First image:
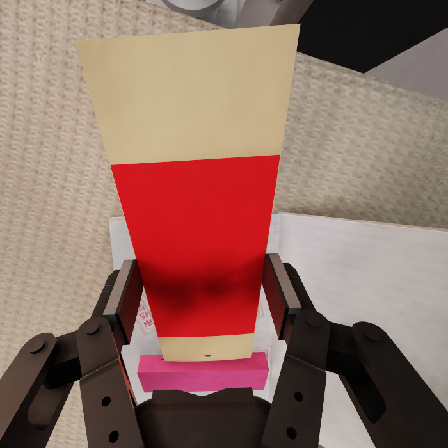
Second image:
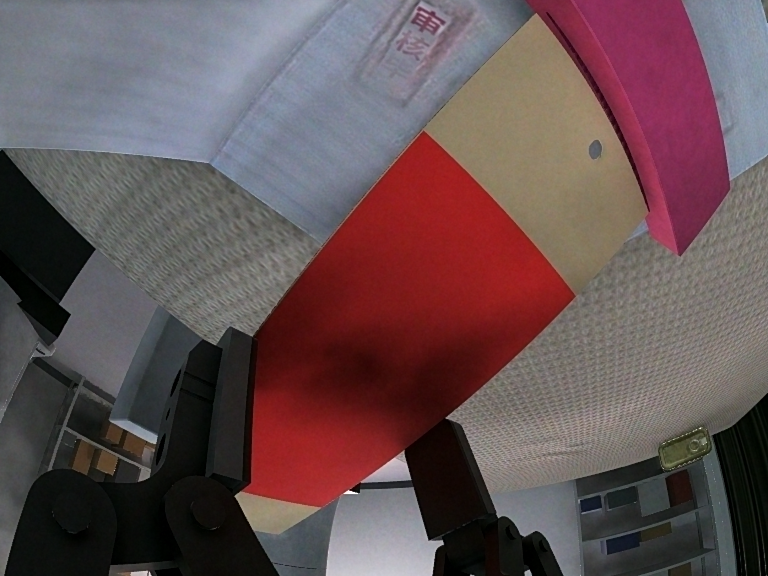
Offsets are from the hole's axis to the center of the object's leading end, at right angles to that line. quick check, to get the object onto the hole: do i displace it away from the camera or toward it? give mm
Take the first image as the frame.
away from the camera, 1.8 mm

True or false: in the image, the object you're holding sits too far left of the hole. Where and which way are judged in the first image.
False
